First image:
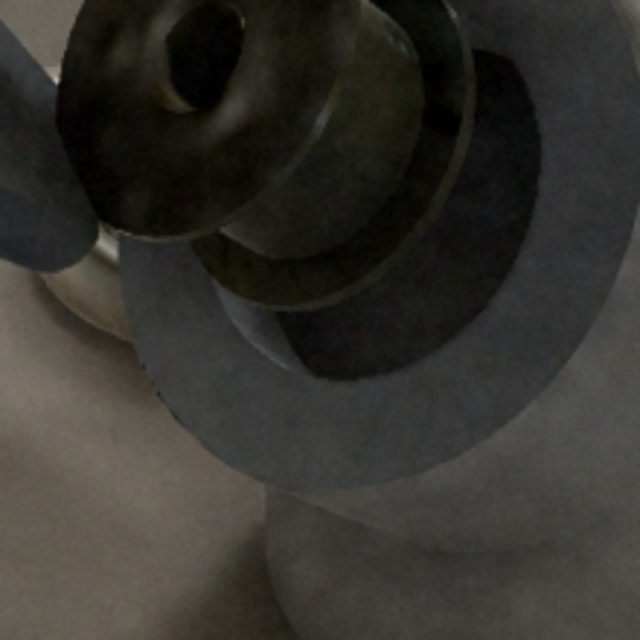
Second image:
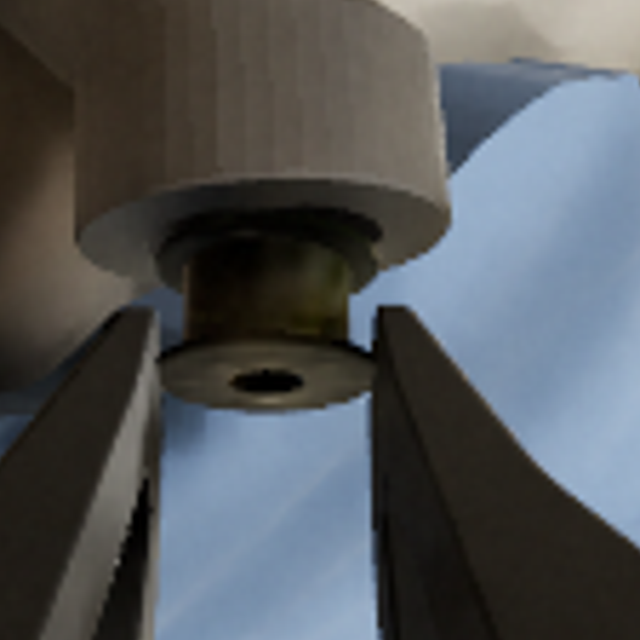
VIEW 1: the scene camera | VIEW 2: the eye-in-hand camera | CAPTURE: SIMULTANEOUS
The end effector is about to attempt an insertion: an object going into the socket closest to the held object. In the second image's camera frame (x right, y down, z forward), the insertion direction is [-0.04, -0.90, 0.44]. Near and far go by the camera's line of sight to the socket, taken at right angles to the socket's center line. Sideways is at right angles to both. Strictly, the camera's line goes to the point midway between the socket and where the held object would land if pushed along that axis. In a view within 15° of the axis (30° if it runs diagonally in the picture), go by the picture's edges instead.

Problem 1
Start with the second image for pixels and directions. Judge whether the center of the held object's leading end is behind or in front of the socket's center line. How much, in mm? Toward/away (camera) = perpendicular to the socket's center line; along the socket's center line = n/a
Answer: 3 mm in front
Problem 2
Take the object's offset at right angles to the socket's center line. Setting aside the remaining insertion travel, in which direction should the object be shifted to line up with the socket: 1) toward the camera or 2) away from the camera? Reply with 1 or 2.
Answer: 2
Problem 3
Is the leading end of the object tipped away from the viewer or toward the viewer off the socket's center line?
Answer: Away
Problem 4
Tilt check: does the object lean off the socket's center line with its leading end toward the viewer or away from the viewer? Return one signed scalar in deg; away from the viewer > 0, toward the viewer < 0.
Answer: 7
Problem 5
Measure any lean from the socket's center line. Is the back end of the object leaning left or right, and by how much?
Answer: Left, 3°
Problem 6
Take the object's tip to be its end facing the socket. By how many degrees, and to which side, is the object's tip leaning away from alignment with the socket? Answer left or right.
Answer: 3 degrees, right
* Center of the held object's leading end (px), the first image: [327, 139]
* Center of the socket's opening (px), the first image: [366, 190]
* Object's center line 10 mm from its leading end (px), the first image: [214, 64]
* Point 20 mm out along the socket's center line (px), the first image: [168, 59]
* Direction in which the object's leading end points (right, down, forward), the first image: [0.54, 0.16, 0.82]
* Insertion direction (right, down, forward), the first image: [0.45, 0.09, 0.89]
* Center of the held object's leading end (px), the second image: [267, 260]
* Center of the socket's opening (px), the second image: [264, 242]
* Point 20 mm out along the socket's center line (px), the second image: [275, 454]
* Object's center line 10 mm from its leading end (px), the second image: [267, 364]
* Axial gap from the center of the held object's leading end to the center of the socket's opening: 3 mm
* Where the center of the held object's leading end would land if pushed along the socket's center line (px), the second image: [266, 234]
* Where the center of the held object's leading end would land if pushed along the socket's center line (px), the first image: [349, 154]
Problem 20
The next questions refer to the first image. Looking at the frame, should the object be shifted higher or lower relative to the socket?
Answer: Lower
